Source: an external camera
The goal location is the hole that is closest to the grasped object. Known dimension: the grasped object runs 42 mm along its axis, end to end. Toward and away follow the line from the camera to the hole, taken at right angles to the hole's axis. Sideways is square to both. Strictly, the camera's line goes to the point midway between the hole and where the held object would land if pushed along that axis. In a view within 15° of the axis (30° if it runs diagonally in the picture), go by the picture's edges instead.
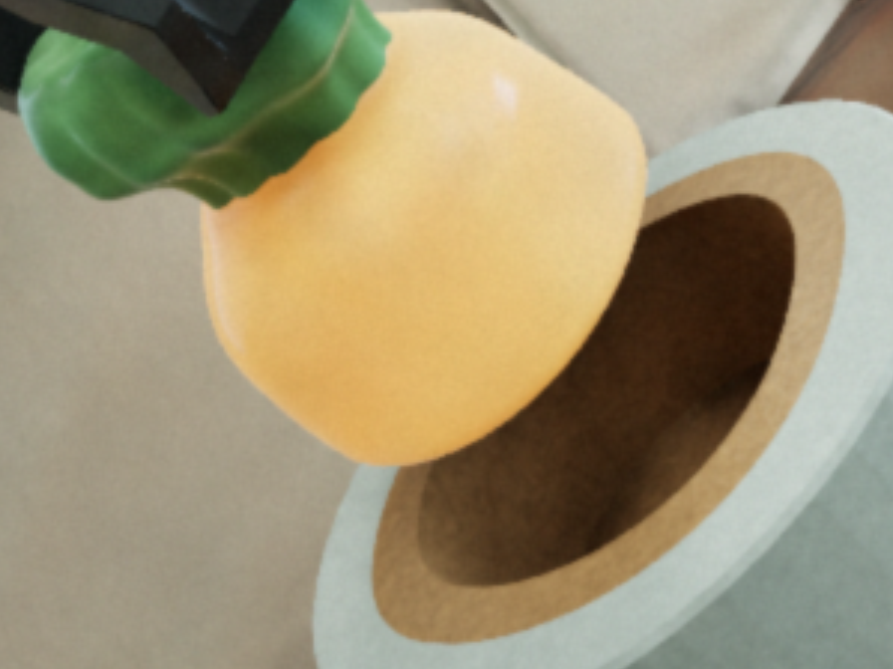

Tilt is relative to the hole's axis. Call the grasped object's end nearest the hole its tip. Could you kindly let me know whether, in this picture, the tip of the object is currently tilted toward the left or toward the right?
The tip is tilted toward the right.
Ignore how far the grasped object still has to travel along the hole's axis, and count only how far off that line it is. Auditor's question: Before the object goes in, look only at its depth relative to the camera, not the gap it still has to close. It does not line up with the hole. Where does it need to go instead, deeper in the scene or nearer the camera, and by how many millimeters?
Nearer the camera, 12.3 mm
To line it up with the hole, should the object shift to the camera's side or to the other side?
the camera's side
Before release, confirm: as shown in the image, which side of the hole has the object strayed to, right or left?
Left
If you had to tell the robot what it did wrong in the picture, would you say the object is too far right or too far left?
I'd say it's too far left.
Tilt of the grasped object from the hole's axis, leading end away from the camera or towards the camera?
away
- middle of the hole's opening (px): (604, 378)
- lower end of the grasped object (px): (494, 283)
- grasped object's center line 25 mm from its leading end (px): (286, 112)
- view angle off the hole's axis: 63.1°
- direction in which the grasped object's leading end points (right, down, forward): [0.63, 0.61, 0.49]
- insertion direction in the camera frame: [0.61, 0.69, 0.38]
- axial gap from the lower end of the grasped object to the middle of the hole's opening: 8.3 mm
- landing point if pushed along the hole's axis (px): (553, 343)
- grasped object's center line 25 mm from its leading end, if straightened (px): (298, 87)
